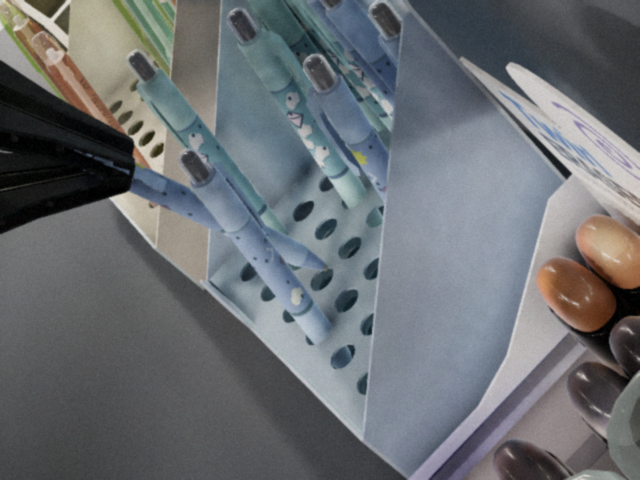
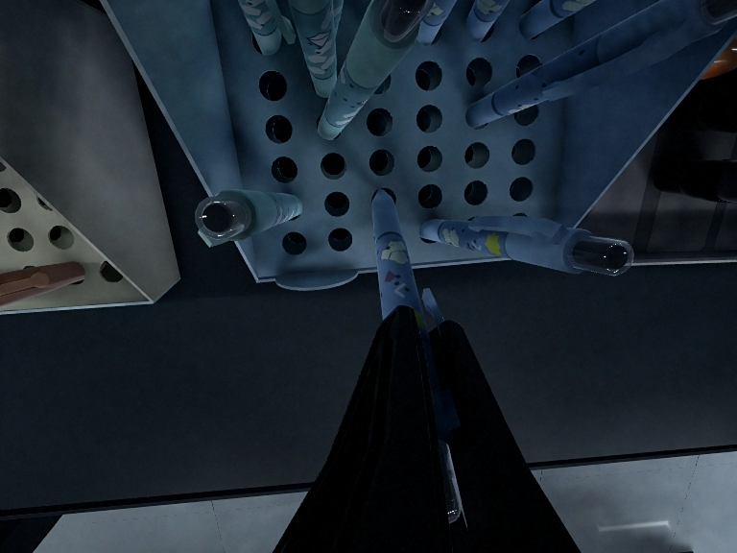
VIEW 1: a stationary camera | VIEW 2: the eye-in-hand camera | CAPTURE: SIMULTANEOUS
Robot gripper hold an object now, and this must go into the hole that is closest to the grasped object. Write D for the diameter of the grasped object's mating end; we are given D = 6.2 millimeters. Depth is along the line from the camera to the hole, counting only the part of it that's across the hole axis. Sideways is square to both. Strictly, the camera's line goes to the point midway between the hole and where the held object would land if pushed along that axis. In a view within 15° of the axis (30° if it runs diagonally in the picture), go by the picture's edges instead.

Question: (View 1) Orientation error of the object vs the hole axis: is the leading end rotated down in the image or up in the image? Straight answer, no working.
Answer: up
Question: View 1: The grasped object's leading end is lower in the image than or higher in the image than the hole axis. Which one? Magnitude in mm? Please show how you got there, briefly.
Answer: Leading end at (326, 268), hole at (321, 279)
Gap along the axis ≈ 0.8 mm
Pushed straight in, it lands at (328, 269)
Its miss has a component of 11.3 px up in the image
Scale that way ≈ 2.46 px/mm
Offset = 11.3 / 2.46 = 4.6 mm
=> 4.6 mm higher
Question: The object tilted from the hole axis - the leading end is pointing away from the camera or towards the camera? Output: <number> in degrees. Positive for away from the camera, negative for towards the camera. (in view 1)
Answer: -2
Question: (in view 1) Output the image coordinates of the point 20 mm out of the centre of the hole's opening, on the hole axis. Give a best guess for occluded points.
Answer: (291, 251)
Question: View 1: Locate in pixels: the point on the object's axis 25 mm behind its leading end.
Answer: (278, 245)
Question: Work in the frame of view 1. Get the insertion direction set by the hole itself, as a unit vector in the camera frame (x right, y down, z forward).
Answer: [0.62, 0.57, 0.55]
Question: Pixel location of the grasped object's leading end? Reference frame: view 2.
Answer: (380, 191)
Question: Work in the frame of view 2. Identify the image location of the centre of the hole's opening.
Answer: (384, 200)
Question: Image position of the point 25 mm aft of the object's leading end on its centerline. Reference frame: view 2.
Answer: (384, 214)
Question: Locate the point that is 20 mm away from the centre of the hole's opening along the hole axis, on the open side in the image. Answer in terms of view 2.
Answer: (388, 207)
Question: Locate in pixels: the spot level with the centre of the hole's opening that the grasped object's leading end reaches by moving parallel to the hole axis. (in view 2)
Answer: (380, 190)
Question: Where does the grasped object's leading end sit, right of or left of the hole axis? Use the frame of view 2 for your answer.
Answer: left
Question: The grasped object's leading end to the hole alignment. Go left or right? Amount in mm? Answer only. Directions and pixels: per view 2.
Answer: 1.7 mm right
